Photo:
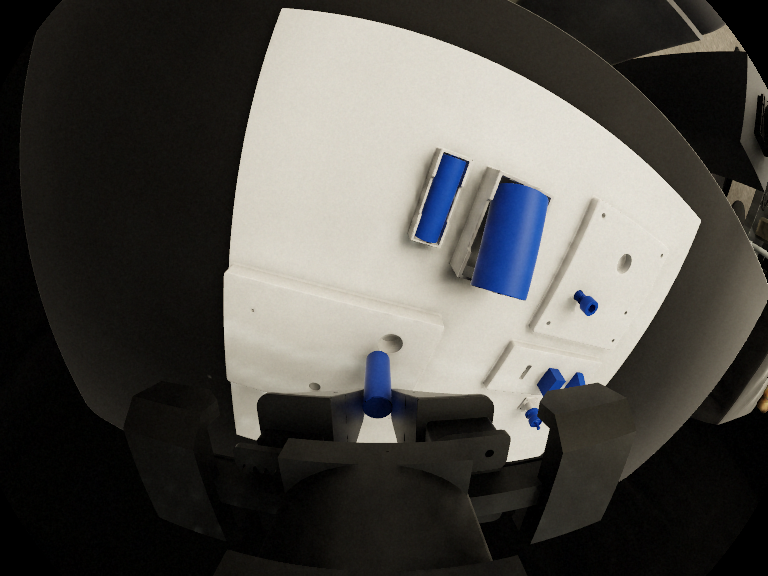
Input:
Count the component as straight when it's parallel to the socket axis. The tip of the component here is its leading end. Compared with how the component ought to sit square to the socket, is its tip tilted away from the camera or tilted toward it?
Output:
Away from the camera

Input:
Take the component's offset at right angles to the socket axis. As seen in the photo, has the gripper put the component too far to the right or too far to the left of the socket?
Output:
It has put it too far to the left.

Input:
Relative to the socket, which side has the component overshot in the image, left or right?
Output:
Left

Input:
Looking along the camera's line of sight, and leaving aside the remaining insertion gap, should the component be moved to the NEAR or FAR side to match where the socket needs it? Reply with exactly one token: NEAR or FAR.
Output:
NEAR

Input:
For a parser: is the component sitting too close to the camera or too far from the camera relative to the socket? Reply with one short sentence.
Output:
It is too far from the camera.
